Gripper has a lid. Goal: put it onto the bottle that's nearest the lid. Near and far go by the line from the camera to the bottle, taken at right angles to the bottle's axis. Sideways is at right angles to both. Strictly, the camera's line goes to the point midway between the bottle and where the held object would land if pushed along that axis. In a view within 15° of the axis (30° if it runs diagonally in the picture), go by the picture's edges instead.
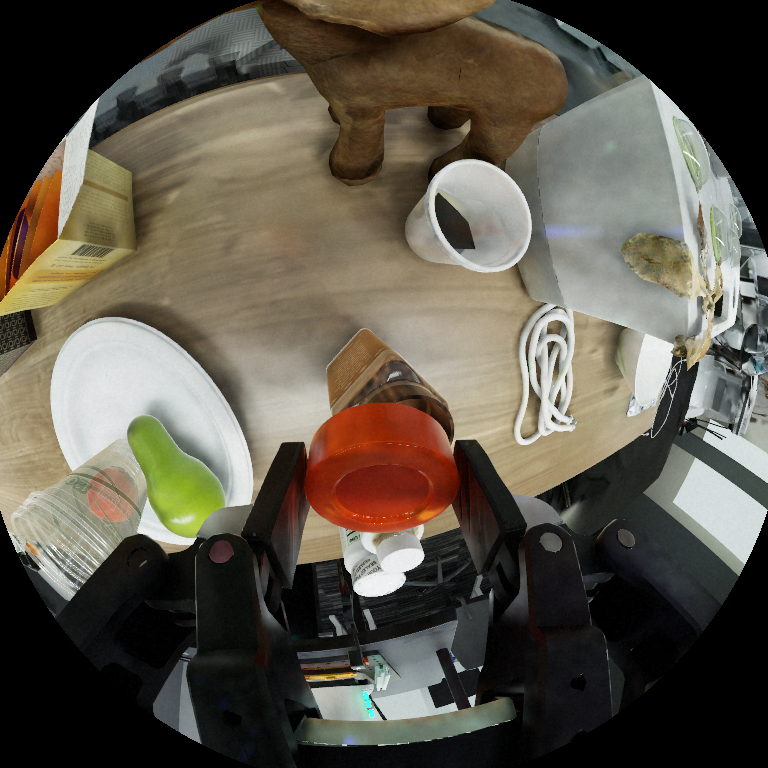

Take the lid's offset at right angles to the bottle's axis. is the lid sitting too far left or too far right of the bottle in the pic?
too far left
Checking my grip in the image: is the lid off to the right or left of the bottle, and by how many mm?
Left, 12 mm
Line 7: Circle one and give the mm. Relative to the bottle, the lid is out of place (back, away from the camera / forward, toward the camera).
Forward, toward the camera, 9 mm
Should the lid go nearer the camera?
No
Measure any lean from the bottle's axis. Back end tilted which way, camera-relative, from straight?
Away from the camera.
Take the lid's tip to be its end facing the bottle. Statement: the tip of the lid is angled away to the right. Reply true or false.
true
